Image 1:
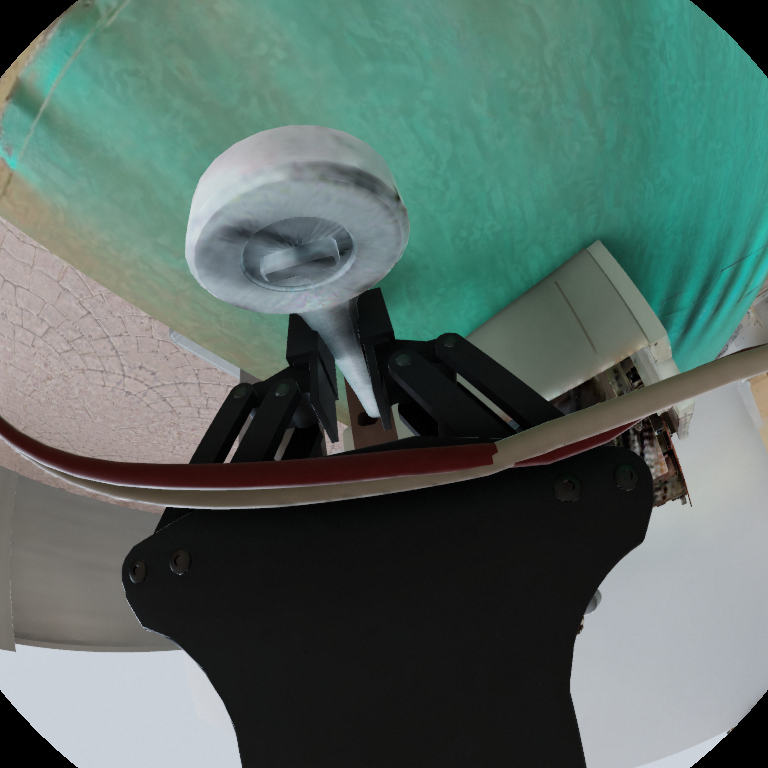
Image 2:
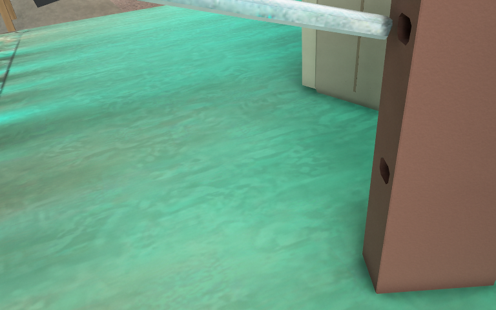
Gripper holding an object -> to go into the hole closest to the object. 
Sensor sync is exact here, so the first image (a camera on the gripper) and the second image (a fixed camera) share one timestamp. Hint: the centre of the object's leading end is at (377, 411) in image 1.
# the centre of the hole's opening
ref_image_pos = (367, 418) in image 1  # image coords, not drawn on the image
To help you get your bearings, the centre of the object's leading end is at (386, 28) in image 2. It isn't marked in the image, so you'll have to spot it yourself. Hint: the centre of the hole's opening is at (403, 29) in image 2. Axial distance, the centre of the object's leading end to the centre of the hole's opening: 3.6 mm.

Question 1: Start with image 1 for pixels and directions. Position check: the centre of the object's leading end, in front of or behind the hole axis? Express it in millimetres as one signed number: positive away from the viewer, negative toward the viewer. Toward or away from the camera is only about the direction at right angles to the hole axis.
0.3
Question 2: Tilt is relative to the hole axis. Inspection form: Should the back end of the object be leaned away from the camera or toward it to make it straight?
The back end should be leaned 14° away from the camera.
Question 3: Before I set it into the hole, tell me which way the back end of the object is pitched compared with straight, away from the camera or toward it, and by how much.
Toward the camera by 14°
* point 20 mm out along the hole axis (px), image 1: (361, 402)
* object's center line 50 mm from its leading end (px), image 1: (366, 389)
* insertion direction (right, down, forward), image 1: [0.11, 0.50, 0.86]
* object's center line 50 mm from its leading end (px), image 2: (244, 3)
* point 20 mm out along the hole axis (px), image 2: (343, 34)
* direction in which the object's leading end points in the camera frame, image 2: [0.99, 0.12, 0.12]
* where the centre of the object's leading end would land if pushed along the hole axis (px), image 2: (396, 27)
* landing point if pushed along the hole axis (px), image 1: (377, 414)
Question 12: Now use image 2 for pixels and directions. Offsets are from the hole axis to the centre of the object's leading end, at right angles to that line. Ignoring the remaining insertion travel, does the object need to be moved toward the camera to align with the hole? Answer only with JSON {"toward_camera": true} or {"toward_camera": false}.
{"toward_camera": true}
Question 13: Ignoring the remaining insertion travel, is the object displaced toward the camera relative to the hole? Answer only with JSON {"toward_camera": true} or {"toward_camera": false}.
{"toward_camera": false}
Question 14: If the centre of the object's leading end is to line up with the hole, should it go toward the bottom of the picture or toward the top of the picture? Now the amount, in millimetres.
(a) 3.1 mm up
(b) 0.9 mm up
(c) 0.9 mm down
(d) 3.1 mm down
c
